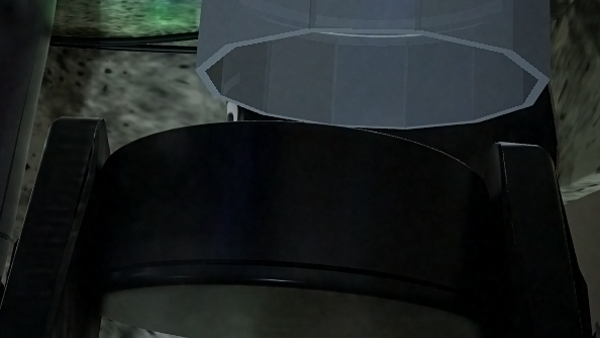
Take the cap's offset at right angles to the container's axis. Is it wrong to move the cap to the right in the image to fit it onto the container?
No
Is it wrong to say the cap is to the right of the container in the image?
Yes
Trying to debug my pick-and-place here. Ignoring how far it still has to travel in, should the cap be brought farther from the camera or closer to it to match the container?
Closer
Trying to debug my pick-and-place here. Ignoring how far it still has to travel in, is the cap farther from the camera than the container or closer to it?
Farther
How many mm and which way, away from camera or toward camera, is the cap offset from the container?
2.5 mm away from the camera.
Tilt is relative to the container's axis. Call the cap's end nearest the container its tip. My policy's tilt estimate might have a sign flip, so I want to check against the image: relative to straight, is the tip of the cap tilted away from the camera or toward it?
The tip is tilted away from the camera.
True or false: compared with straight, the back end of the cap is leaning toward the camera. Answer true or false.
true
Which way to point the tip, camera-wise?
Toward the camera.
